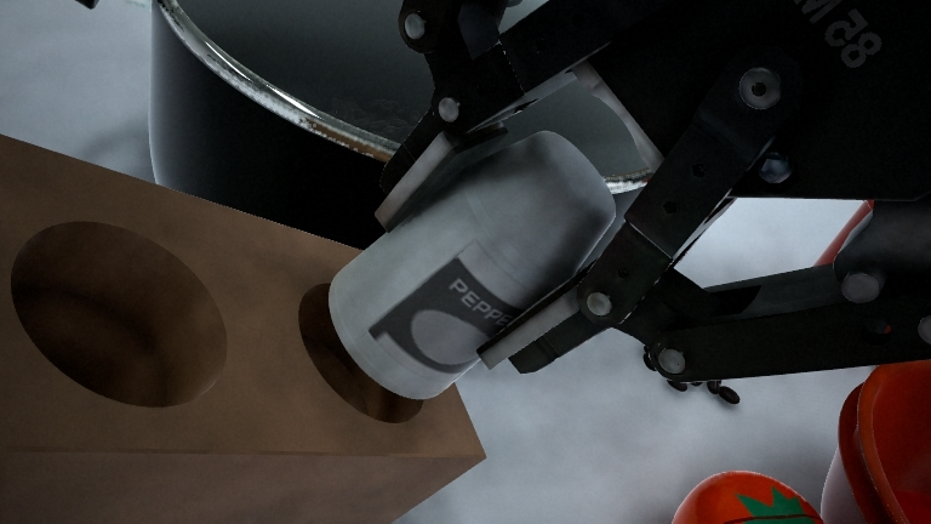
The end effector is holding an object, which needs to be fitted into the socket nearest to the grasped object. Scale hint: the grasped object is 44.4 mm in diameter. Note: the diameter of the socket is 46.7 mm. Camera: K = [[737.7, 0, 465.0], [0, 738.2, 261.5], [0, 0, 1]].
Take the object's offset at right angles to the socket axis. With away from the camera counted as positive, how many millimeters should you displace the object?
-3 mm
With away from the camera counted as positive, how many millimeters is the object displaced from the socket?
3 mm
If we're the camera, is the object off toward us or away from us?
away from us
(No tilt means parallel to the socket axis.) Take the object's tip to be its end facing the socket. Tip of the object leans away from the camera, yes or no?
Yes
